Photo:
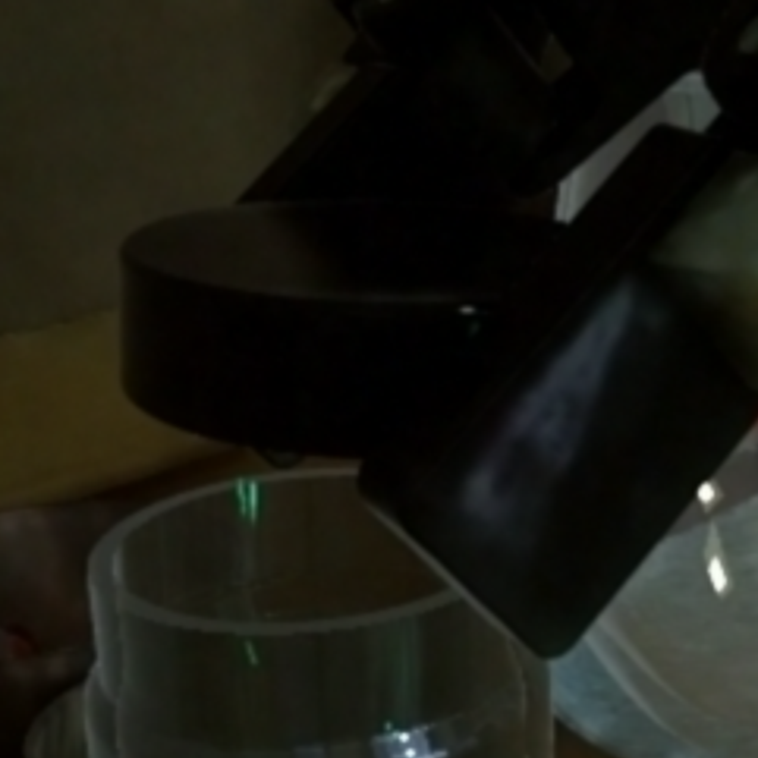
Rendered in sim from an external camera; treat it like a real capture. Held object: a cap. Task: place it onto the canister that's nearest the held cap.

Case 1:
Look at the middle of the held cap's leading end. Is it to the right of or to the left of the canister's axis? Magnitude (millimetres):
7 mm right

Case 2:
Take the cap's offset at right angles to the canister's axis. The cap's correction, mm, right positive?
-7 mm

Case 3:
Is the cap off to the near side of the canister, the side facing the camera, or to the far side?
far

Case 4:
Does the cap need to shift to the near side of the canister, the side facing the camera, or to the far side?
near

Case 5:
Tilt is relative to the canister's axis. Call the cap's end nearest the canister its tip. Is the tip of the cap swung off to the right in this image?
No.

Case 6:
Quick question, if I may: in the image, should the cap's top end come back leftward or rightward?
It should come back 5° leftward.

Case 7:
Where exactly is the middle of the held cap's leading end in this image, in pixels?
(378, 379)

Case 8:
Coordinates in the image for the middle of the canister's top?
(309, 541)

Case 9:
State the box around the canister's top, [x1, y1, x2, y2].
[87, 467, 529, 635]

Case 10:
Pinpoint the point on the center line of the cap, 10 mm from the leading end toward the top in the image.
(381, 267)

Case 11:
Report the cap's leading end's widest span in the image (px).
511

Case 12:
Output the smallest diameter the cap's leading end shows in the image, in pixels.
145

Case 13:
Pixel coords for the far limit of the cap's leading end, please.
(369, 317)

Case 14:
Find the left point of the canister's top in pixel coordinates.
(87, 558)

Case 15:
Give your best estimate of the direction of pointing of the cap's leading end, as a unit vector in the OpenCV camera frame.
[-0.04, 0.96, 0.28]

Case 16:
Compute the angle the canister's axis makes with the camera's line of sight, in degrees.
68

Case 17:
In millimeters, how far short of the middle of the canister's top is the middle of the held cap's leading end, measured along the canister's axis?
14 mm

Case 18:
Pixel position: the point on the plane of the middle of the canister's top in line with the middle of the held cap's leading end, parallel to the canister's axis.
(387, 528)

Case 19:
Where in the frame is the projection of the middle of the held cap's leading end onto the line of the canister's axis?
(298, 390)

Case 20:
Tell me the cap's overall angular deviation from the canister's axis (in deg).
5
